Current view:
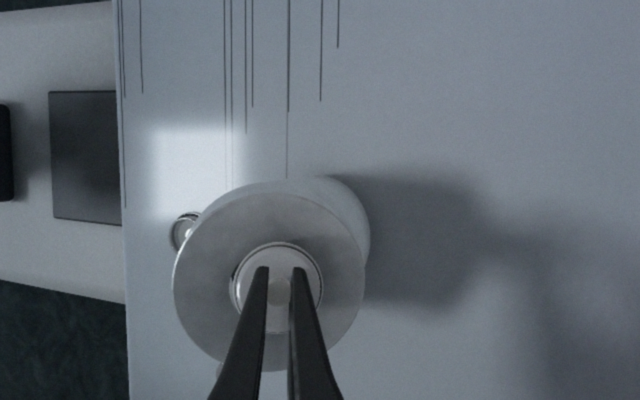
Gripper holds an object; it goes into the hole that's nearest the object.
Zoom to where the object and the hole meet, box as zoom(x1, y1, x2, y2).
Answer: zoom(180, 180, 360, 360)
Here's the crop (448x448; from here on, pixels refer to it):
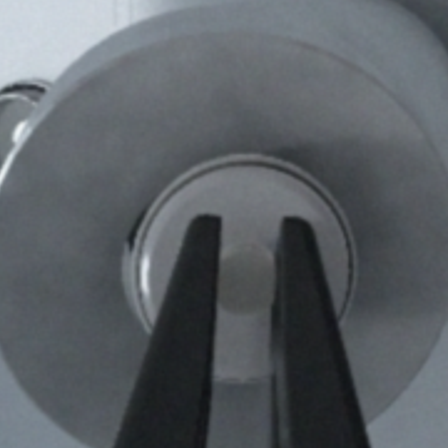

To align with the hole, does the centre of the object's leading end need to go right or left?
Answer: Left

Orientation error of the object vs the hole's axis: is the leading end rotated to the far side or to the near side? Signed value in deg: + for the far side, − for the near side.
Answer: 16

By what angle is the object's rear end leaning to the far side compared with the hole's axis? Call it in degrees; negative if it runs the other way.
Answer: -16

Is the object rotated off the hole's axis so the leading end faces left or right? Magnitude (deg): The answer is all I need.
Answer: 1° right

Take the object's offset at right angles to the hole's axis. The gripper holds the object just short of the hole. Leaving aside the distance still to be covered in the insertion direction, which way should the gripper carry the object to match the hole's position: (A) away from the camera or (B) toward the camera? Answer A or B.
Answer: A

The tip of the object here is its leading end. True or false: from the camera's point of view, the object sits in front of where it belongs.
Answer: True
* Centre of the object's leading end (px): (244, 263)
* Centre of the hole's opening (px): (229, 267)
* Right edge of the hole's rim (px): (332, 251)
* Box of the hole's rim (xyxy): [122, 167, 332, 363]
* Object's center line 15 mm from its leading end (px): (246, 281)
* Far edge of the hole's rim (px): (241, 361)
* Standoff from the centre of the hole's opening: 7.7 mm
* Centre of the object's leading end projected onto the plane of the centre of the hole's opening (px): (241, 241)
